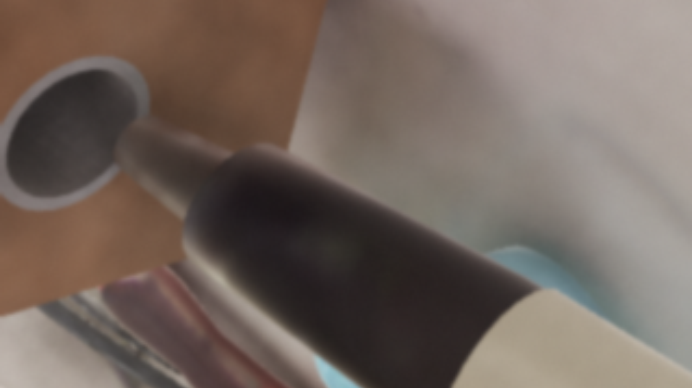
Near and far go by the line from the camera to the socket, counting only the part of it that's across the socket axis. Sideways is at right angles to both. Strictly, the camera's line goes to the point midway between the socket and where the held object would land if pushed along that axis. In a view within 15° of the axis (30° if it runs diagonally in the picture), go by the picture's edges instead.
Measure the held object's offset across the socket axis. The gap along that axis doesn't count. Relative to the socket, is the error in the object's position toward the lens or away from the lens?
Away from the lens
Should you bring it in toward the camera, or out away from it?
In toward the camera
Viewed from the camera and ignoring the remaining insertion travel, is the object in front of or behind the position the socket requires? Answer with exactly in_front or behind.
behind
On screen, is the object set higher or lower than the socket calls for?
higher
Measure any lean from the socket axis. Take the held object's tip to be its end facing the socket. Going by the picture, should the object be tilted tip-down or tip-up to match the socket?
tip-up
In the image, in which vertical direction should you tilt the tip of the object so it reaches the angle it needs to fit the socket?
Up
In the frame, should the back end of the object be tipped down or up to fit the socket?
down
